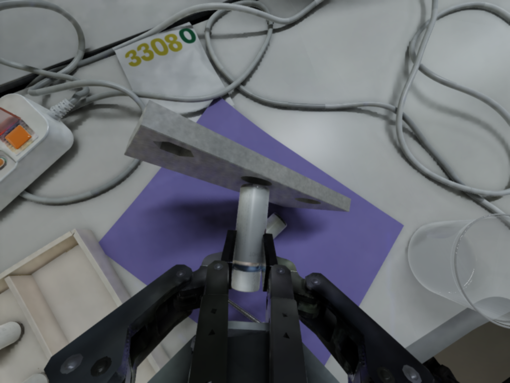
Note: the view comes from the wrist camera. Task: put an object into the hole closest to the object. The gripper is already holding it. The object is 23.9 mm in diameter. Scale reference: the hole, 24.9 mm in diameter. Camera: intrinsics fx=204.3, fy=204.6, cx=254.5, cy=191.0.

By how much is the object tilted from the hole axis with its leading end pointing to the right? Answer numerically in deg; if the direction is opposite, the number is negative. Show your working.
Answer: Leading end at (255, 186)
50 mm back along its center line: (249, 249)
If it were straight, that would be at (241, 248)
The difference has a component of 7.6 px to the right
At about 1.29 px/mm, that's 7.6 / 1.29 = 5.9 mm
Its rear end leans asin(5.9 / 50) = 7° that way, so its leading end points to the left
Answer: -7
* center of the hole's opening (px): (256, 181)
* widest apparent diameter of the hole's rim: 32 px
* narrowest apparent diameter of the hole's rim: 7 px
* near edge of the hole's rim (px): (257, 177)
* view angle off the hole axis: 78°
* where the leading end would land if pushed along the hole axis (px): (255, 183)
